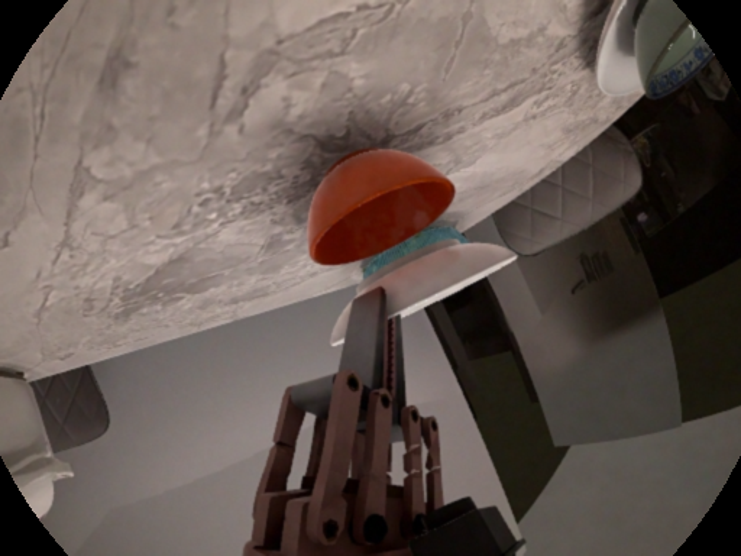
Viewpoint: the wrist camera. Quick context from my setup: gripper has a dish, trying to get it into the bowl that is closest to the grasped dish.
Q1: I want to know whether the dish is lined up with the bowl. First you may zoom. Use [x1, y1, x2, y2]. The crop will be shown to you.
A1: [240, 120, 480, 360]
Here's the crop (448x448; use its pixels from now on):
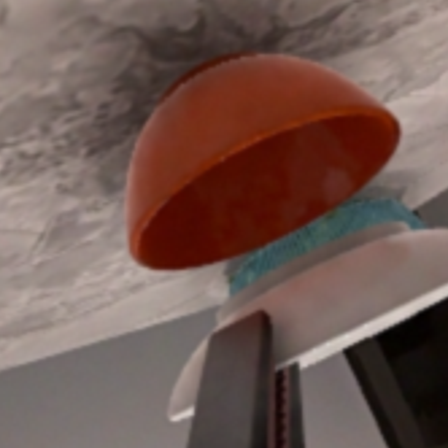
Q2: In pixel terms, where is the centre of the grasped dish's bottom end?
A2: (313, 273)
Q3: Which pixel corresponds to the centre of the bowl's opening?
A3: (271, 201)
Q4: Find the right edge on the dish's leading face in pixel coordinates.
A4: (406, 227)
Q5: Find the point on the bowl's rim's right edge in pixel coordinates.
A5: (396, 140)
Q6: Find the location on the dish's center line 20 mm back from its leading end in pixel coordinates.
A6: (334, 317)
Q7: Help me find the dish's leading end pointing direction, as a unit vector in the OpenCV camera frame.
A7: [-0.41, -0.89, 0.19]
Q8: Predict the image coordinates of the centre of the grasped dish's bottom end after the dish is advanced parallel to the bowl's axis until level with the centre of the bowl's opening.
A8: (283, 213)
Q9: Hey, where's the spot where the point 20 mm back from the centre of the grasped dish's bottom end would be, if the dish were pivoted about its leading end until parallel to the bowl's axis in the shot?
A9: (334, 316)
